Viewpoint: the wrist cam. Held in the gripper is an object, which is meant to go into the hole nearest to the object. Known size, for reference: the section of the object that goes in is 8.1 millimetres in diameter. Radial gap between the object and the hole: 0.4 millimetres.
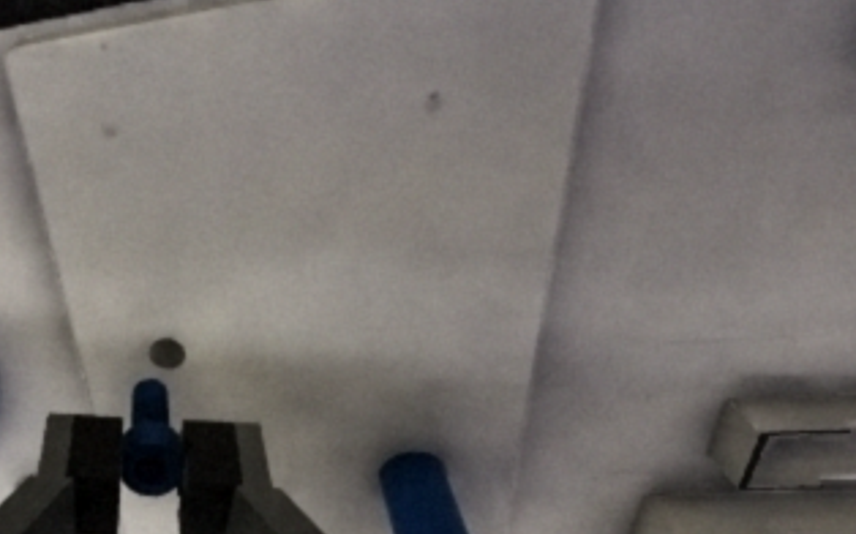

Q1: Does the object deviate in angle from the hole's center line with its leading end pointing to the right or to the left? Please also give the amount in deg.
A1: 6.2 deg left
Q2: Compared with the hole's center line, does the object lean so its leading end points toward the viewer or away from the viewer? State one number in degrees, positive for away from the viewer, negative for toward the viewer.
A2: 6.7
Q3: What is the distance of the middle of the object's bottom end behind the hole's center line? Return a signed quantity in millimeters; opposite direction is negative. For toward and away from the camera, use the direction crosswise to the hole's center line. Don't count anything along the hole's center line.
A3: 0.5
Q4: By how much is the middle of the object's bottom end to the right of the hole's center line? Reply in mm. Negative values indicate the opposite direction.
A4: -2.4
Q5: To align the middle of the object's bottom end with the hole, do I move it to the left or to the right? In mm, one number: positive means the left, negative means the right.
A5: -2.4
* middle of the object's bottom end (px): (149, 393)
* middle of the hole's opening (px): (166, 354)
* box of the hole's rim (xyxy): [148, 339, 184, 369]
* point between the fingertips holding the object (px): (151, 435)
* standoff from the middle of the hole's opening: 16.4 mm
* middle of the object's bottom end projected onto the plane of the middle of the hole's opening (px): (157, 354)
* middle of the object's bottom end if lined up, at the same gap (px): (160, 394)
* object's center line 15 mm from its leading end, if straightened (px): (142, 437)
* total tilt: 9.1 deg
